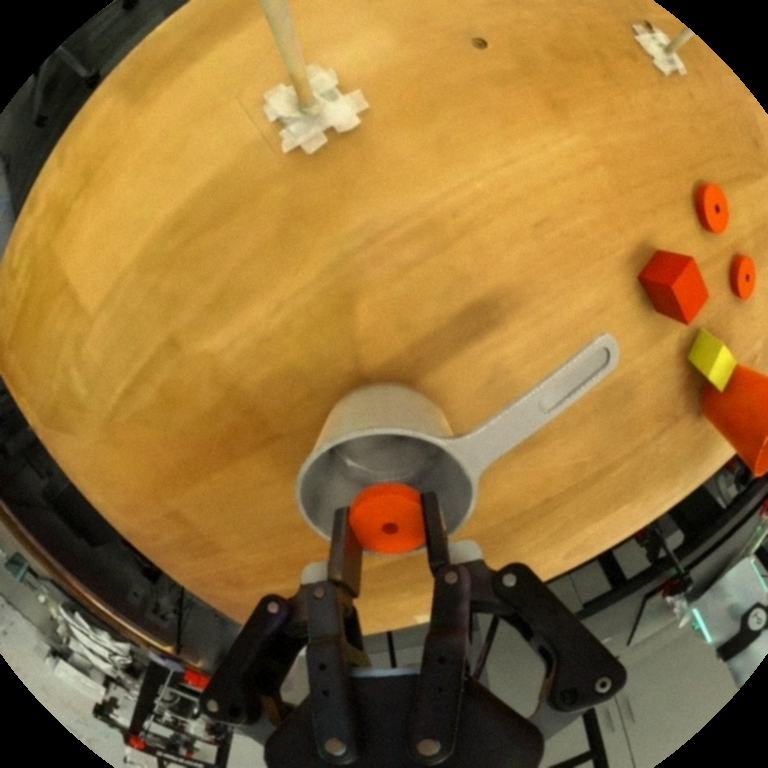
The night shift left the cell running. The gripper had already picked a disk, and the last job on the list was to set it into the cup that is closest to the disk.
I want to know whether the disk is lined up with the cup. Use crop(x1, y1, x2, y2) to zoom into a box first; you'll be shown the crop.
crop(240, 330, 520, 610)
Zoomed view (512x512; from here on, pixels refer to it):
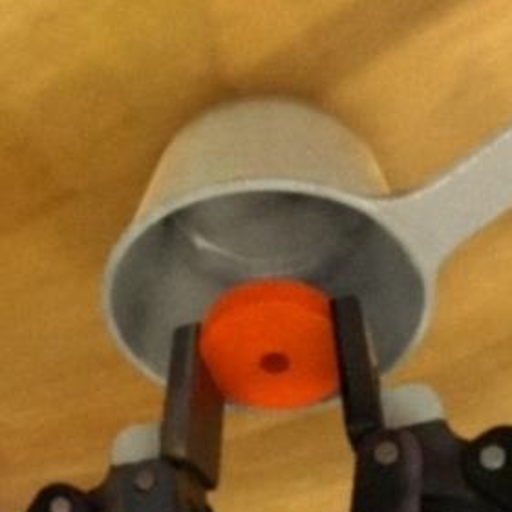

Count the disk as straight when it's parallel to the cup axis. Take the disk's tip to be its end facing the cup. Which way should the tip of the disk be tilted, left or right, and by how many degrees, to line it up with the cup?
Left, 2 degrees

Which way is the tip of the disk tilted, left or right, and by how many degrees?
Right, 2 degrees
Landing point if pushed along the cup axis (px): (274, 323)
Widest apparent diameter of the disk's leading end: 146 px
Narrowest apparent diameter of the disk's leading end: 106 px
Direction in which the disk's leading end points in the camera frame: [0.04, -0.33, 0.94]

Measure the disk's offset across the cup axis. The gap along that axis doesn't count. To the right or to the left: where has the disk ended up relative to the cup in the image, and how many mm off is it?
To the right, 1.7 mm

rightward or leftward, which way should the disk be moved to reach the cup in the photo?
leftward
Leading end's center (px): (274, 335)
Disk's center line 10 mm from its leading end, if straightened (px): (274, 365)
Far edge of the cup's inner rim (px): (268, 409)
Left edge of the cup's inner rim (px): (112, 315)
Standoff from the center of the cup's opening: 4.2 mm
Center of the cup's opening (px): (267, 320)
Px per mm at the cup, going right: 3.9

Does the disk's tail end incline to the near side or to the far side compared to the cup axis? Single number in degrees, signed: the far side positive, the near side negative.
-6

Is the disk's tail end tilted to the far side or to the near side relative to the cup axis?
Near side
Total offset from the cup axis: 2.1 mm
